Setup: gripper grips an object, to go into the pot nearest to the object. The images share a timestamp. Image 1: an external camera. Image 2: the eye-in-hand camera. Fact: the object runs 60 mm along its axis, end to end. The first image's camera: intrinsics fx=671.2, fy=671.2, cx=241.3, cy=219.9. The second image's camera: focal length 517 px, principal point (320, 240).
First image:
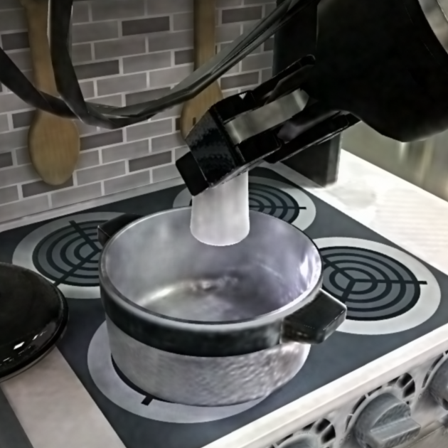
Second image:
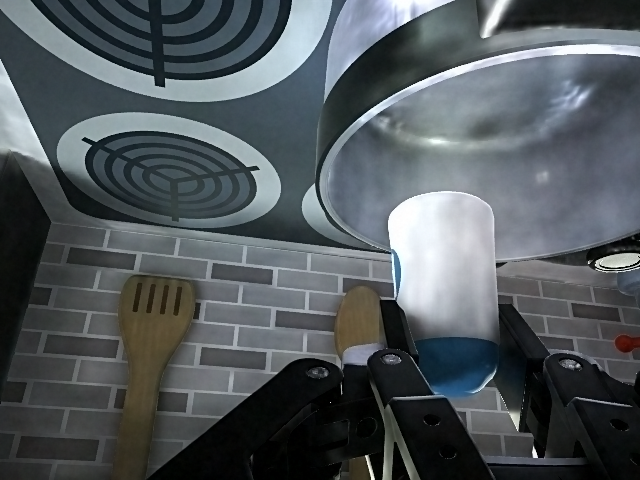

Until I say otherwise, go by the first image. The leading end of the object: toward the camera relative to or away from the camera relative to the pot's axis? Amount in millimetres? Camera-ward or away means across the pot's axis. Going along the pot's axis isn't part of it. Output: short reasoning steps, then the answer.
The first image: leading end at (219, 232), pot at (211, 256)
The second image: leading end at (439, 213), pot at (511, 191)
Let g be the gap along the axis, d the offset away from the first image's camera, and s the offset to the right in the first image
s ≈ 4.2 mm
In the first image it looks 13.8 mm out along the axis: 0.85 g + 0.53 d = 13.8
In the second image it looks -23.4 mm across the axis (right is positive): -0.93 d - 0.37 s = -23.4
Solving: g = 1.6 mm, d = 23.5 mm
Answer: Away, 23.5 mm

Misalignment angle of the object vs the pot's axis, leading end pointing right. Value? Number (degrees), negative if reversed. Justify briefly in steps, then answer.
Leading end at (219, 232)
20 mm back along its center line: (220, 202)
If it were straight, that would be at (220, 202)
The difference has a component of 0.3 px left
At about 1.76 px/mm, that's 0.3 / 1.76 = 0.2 mm
Its back end leans asin(0.2 / 20) = 1° that way, so its leading end points right
Answer: 1

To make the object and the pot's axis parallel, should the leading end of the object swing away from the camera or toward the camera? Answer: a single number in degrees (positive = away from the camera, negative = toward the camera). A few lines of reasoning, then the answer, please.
If it were straight, the object would be seen about 60° from end-on
It's seen about 60° from end-on
Its back end leans 60 - 60 = 0°
Answer: 0
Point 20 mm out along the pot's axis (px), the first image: (212, 224)
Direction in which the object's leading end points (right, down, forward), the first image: [-0.03, 0.87, 0.49]
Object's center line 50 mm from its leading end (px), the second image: (450, 362)
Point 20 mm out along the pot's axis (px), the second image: (519, 249)
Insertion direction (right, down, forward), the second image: [0.04, -0.91, 0.42]
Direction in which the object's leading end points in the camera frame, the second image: [0.03, -0.91, 0.41]
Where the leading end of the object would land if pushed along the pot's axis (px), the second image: (438, 209)
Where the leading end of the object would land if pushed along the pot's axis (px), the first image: (219, 234)

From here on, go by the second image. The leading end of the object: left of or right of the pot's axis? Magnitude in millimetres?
Left, 23.0 mm
